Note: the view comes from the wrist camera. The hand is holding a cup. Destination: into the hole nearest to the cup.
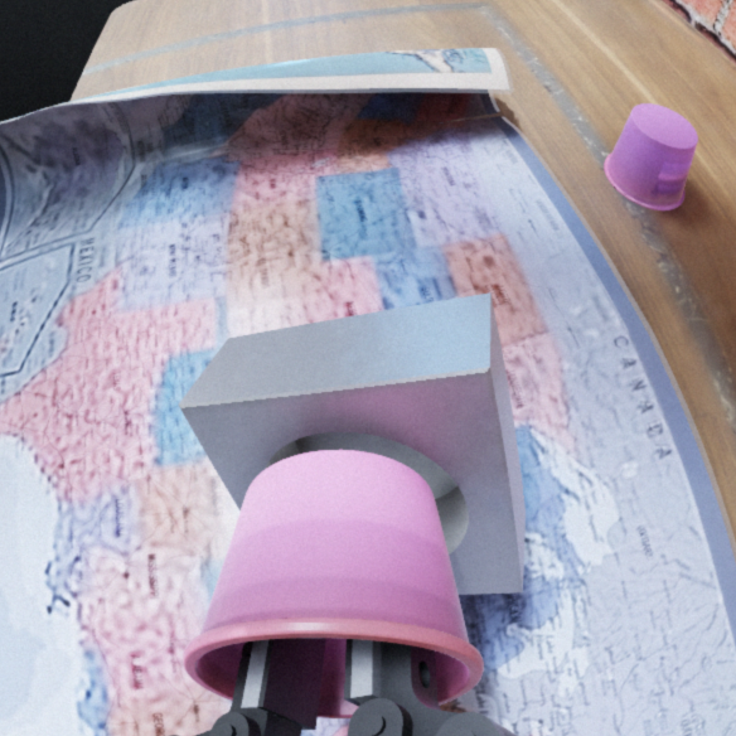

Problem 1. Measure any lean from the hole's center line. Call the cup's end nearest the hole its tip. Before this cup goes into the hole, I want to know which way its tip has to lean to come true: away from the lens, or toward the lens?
Away from the lens

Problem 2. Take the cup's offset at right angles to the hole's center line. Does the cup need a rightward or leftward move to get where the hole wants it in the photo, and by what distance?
Rightward, 6.4 mm

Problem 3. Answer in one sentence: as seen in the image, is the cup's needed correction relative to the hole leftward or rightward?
Its needed correction is rightward.

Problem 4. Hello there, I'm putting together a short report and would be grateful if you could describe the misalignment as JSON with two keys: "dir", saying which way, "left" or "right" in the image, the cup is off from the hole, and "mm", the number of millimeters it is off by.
{"dir": "left", "mm": 6.4}

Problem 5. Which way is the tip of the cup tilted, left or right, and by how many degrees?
Left, 14 degrees

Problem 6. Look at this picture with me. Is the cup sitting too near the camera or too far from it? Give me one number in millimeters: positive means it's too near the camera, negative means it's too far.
+6.2 mm

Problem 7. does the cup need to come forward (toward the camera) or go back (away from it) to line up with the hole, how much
back, 6.2 mm

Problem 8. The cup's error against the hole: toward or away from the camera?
Toward
